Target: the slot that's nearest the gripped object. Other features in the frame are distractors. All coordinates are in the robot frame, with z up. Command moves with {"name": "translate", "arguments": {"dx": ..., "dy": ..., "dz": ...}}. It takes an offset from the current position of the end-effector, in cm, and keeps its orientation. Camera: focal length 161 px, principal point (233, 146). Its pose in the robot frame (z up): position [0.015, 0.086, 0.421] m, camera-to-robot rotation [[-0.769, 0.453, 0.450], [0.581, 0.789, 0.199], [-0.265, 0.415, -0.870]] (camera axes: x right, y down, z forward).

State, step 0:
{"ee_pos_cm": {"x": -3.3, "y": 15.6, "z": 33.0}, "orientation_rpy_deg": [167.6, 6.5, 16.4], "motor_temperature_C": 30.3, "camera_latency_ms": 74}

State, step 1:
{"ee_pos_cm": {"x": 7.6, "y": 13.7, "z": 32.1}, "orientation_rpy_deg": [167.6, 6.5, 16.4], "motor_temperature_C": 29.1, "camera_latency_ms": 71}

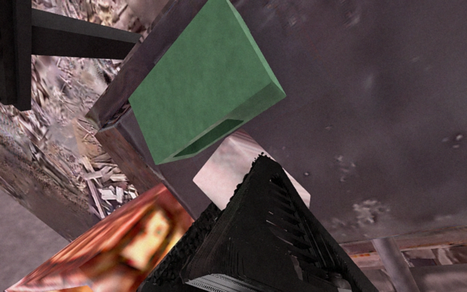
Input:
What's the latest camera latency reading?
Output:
71 ms
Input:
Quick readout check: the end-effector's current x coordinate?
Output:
7.6 cm
